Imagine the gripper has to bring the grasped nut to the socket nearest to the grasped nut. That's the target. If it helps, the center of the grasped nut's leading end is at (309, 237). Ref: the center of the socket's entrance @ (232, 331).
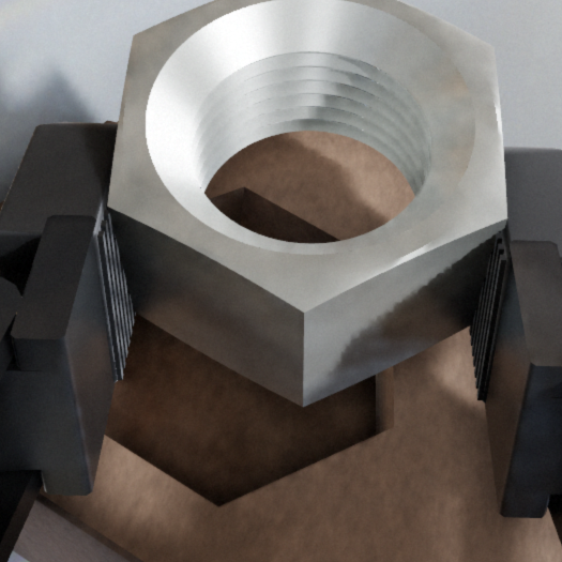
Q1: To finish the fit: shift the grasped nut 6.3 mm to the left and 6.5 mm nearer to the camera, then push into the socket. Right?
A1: No. Tilt the grasped nut's tail end 5° to the right and 4° further from the camera, pivoting on its leading end. Then make that move, and guide it straight in.
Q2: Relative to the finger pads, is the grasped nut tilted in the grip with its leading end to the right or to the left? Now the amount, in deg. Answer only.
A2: right, 1°
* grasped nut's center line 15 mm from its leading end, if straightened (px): (327, 137)
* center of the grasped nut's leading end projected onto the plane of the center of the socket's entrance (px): (299, 289)
